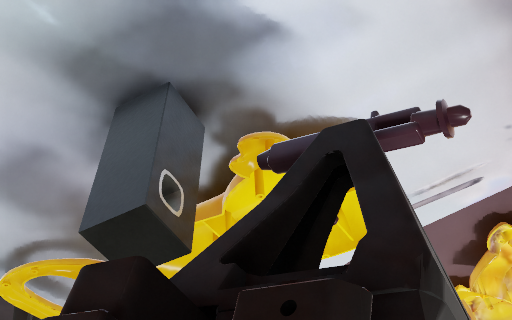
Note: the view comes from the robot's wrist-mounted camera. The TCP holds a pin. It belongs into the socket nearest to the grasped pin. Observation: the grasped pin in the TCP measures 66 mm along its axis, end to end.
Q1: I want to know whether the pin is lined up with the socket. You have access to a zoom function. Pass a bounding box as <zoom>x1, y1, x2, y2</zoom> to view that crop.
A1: <zoom>100, 110, 310, 320</zoom>
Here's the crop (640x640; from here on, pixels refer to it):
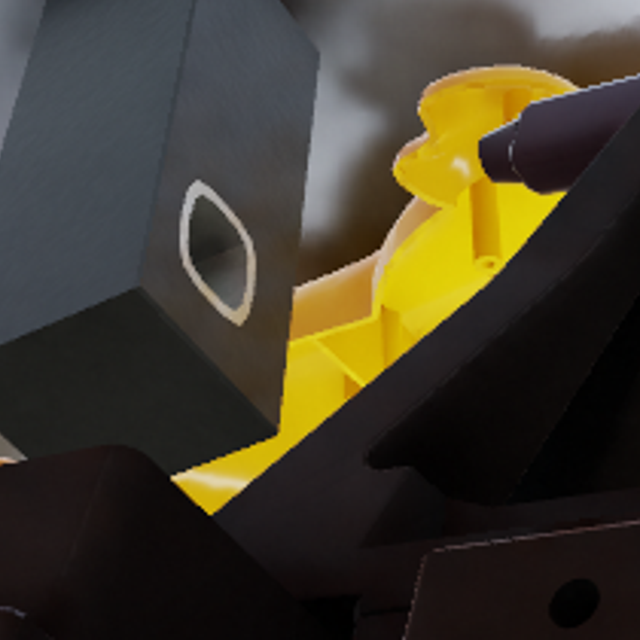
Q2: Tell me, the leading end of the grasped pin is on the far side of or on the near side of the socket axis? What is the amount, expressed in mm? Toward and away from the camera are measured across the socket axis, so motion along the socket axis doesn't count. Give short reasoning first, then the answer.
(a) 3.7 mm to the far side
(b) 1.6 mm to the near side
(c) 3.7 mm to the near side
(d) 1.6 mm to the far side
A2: Leading end at (491, 160), socket at (218, 252)
Gap along the axis ≈ 35.5 mm
Pushed straight in, it lands at (212, 277)
Its miss has a component of 15.1 px to the near side
Scale that way ≈ 4.13 px/mm
Offset = 15.1 / 4.13 = 3.7 mm
So: c
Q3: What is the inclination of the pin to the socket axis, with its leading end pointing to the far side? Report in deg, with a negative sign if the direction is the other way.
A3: 11
